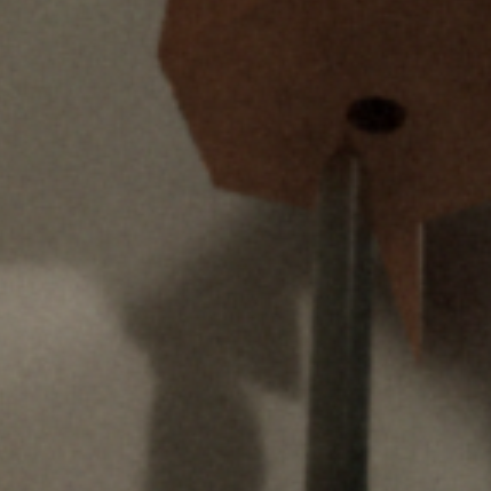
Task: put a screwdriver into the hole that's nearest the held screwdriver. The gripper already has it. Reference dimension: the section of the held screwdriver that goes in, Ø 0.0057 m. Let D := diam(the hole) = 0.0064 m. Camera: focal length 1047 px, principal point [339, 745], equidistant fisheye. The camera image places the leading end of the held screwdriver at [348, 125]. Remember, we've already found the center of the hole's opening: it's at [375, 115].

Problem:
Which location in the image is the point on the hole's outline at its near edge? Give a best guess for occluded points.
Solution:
[376, 96]
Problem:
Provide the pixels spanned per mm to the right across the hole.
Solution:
9.5
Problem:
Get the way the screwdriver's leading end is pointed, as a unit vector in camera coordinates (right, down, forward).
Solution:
[0.03, -0.99, 0.10]
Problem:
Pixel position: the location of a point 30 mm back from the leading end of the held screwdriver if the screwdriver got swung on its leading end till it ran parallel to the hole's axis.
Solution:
[335, 376]
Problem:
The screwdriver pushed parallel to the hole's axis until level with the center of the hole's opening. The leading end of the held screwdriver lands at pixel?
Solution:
[349, 103]
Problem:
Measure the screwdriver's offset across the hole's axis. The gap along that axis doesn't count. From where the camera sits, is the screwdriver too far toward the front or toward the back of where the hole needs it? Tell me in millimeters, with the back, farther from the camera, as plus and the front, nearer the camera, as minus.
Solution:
-2.0 mm
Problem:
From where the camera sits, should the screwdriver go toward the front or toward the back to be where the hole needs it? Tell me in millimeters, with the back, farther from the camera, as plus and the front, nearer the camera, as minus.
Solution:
+2.0 mm
